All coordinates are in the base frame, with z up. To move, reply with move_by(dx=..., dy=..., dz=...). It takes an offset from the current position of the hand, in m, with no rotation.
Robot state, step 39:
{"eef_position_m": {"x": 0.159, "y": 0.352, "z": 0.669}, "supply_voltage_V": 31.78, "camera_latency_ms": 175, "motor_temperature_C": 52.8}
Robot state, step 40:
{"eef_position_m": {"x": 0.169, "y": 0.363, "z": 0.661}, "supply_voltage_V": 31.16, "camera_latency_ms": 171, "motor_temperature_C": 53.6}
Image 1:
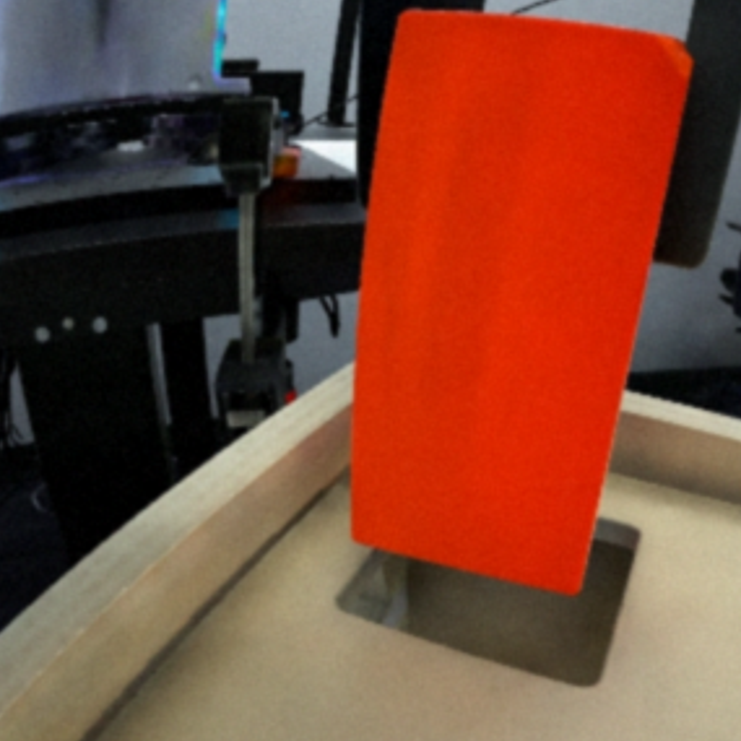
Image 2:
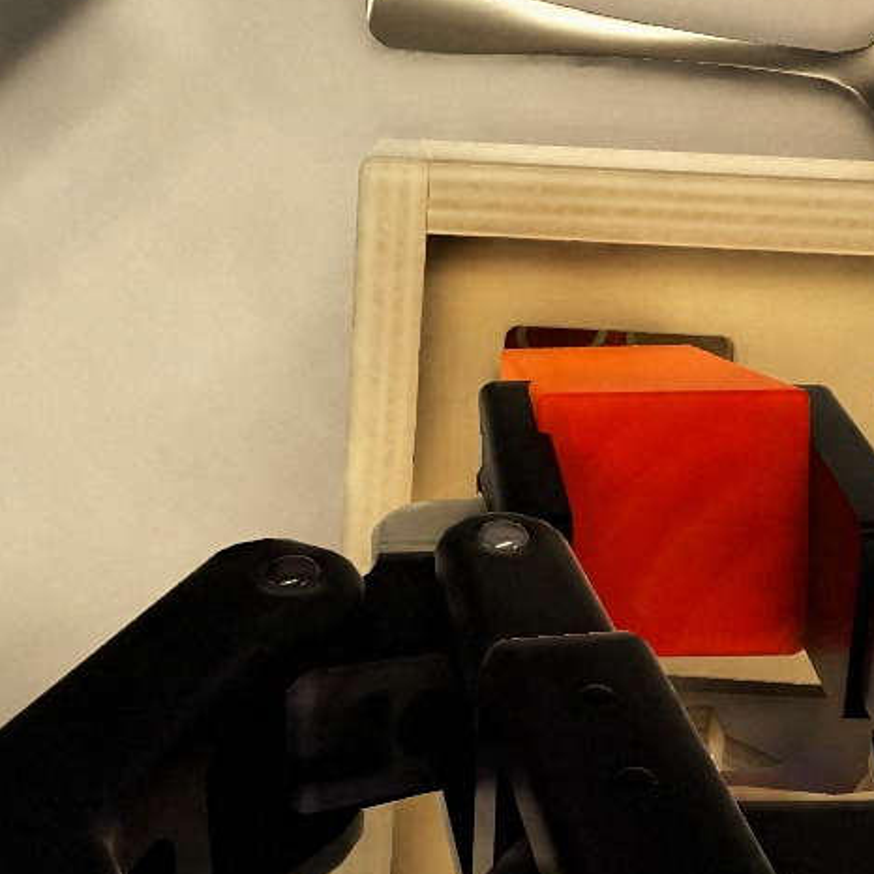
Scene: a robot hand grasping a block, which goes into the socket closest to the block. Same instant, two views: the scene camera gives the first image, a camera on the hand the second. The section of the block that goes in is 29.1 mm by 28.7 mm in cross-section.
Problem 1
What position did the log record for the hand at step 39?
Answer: {"x": 0.159, "y": 0.352, "z": 0.669}
